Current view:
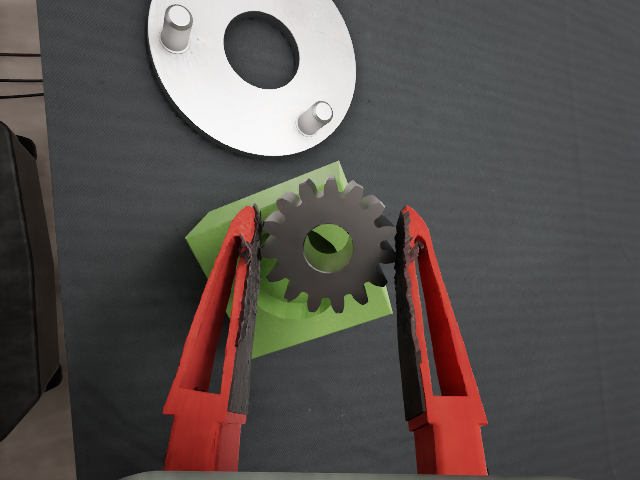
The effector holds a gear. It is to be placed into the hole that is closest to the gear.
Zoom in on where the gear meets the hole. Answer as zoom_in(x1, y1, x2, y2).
zoom_in(130, 0, 510, 380)
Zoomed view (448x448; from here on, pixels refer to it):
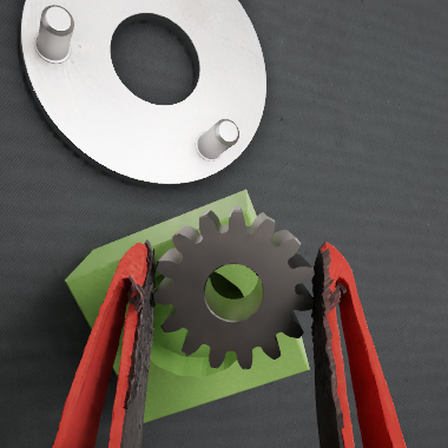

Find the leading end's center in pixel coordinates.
(233, 275)

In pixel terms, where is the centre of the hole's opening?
(192, 324)

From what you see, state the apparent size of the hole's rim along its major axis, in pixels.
121

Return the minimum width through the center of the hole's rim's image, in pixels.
108

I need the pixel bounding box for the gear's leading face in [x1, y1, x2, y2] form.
[165, 205, 302, 340]

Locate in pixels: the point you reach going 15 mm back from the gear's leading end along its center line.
(233, 284)

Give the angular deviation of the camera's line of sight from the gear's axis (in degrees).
10.3

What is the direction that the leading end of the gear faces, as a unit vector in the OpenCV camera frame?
[0.02, -0.19, 0.98]

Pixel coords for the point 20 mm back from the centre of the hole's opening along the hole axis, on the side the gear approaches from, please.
(186, 349)

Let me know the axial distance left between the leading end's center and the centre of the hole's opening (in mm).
28.5

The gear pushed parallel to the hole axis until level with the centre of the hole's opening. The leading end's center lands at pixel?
(235, 248)

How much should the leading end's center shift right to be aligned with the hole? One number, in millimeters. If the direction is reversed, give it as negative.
-11.8

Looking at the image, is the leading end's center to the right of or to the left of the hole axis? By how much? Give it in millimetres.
11.8 mm right

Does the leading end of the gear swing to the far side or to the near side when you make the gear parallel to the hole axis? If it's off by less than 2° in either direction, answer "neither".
Near side

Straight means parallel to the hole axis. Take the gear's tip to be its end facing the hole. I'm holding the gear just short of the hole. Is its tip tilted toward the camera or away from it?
Away from the camera.

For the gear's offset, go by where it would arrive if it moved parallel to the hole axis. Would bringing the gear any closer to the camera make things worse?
Yes

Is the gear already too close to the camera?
Yes
